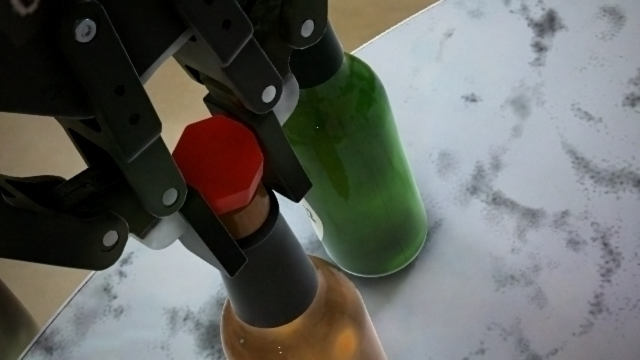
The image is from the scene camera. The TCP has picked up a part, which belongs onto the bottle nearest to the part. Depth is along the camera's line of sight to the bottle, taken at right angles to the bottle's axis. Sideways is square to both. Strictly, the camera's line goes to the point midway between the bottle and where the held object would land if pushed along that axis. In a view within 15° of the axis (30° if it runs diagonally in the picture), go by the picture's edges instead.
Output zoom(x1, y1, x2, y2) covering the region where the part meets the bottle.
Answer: zoom(160, 110, 300, 250)
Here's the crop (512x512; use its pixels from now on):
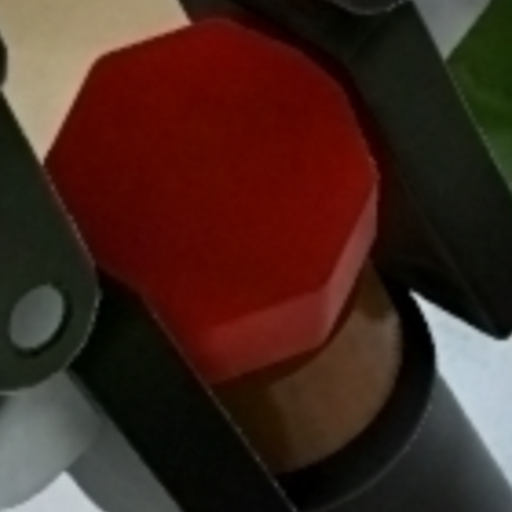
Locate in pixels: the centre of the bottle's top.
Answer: (237, 287)
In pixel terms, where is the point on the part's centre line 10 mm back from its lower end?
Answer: (206, 185)
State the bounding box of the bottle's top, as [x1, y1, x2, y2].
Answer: [110, 179, 363, 398]
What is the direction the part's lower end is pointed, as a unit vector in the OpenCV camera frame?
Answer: [-0.09, 0.30, 0.95]
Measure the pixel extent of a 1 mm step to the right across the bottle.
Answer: 13.1
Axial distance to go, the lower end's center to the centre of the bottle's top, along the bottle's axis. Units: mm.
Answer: 8.2 mm
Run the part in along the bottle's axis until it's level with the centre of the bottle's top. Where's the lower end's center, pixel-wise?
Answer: (241, 289)
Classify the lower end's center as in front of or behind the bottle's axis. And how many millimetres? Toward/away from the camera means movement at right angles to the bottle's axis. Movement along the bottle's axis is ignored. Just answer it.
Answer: In front, 0.4 mm
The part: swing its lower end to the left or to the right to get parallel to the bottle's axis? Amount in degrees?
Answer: Right, 8 deg
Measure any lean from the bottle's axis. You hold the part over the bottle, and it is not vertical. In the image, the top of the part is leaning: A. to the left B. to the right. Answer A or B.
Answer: B
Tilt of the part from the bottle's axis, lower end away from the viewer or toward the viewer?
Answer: Away
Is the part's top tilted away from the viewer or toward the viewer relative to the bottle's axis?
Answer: Toward
